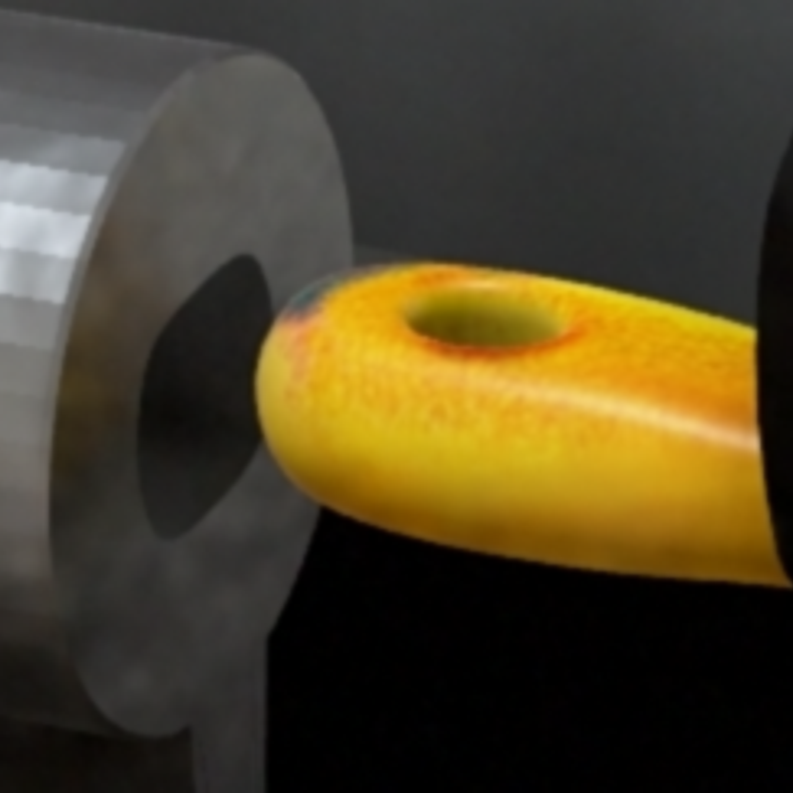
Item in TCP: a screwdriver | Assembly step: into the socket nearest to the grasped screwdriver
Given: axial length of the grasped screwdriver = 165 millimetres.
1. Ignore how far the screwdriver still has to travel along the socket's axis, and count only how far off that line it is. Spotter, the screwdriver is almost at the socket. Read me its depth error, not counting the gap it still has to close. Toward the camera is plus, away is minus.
+7.3 mm
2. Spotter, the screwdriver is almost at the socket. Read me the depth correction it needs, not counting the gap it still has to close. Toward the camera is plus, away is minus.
-7.3 mm
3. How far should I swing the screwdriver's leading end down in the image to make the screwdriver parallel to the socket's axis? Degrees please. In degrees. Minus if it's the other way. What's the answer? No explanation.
+1
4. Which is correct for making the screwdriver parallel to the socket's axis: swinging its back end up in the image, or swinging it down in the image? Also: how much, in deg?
up, 1°
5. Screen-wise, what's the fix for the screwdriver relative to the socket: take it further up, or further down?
Take it further down on the screen.
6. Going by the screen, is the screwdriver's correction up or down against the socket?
The correction is down on the screen.
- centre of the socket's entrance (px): (207, 396)
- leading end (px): (262, 366)
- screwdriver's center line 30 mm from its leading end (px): (684, 447)
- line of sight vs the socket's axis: 66°
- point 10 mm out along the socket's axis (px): (342, 420)
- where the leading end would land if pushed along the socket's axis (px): (169, 349)
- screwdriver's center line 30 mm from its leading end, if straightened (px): (687, 439)
